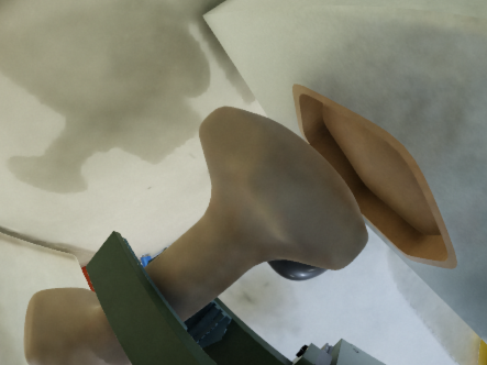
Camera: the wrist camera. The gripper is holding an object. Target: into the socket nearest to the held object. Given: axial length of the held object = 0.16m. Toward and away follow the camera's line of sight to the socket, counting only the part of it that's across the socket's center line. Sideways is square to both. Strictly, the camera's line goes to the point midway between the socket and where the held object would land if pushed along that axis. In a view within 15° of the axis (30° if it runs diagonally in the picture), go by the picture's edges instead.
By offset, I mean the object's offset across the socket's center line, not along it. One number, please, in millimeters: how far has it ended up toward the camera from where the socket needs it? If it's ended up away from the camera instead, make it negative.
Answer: -2.7 mm

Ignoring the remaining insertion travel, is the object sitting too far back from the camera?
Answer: Yes.

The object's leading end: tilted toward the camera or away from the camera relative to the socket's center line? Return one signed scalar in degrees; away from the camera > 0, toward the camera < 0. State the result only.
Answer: +1.5

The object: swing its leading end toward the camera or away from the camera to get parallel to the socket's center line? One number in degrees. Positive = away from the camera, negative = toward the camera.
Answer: -1.5

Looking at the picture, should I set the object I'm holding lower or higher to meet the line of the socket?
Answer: lower

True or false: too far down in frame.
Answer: False

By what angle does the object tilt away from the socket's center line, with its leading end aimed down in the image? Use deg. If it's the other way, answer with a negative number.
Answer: -8.3

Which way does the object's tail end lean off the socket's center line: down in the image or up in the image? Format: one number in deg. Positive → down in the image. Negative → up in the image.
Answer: +8.3

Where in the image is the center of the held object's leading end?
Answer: (310, 159)

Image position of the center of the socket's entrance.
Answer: (364, 186)

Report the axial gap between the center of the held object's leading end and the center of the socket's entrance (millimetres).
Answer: 8.3 mm

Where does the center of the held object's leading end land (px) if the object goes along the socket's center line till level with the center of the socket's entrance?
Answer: (327, 145)

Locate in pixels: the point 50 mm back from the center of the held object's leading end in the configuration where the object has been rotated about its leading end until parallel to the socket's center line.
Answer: (205, 236)

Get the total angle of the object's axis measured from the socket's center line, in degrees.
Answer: 8.5°
